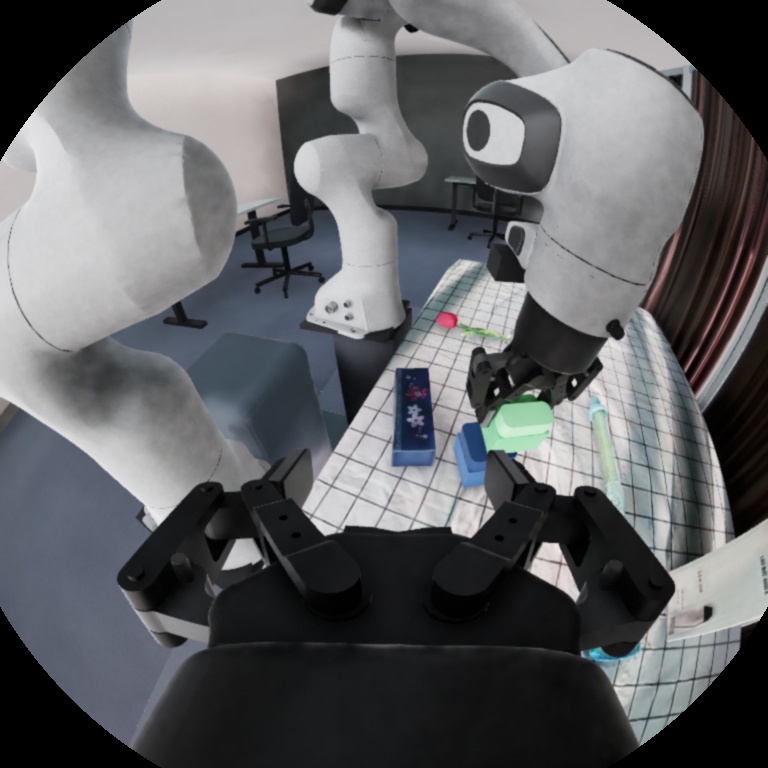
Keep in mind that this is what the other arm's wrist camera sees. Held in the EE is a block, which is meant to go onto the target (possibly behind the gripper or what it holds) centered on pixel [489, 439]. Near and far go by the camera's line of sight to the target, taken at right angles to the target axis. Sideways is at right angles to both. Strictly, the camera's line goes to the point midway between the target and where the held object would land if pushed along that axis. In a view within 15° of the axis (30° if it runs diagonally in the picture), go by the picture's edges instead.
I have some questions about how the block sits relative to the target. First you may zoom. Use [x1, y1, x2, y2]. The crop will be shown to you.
[430, 360, 580, 510]
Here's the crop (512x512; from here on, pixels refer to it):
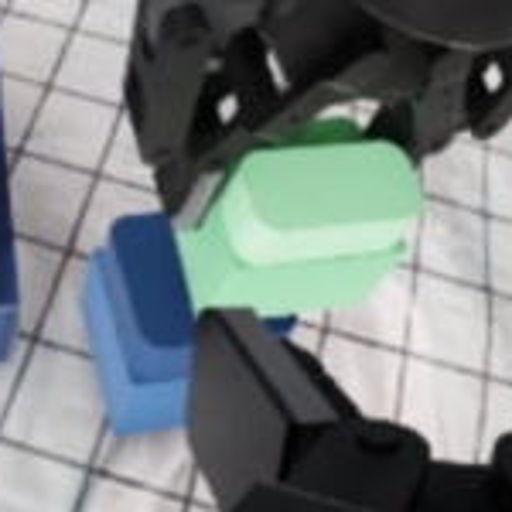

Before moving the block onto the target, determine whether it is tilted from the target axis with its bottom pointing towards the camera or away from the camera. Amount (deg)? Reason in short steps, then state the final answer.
Bottom at [259, 234]
50 mm back along its center line: [311, 153]
If it were straight, that would be at [299, 133]
The difference has a component of 13.3 px towards the camera
At about 2.17 px/mm, that's 13.3 / 2.17 = 6.1 mm
Its top leans asin(6.1 / 50) = 7° that way, so its bottom points away from the camera
Answer: 7 degrees away

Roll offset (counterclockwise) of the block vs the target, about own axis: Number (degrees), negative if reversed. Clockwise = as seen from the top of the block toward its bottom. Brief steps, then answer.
Across its bottom, its midline runs from [176, 242] to [337, 226]
Matched to the target, that would run from [177, 243] to [336, 225]
So it's rolled about 1° clockwise
Answer: -1

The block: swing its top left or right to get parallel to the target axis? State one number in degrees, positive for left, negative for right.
7

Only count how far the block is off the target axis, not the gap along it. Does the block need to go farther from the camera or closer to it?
Closer to the camera, by 8.7 mm.

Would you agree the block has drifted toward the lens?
No
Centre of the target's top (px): [203, 272]
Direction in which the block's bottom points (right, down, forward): [0.00, 0.61, 0.79]
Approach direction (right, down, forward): [0.03, 0.73, 0.68]
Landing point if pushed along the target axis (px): [246, 268]
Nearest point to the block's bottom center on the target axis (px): [215, 238]
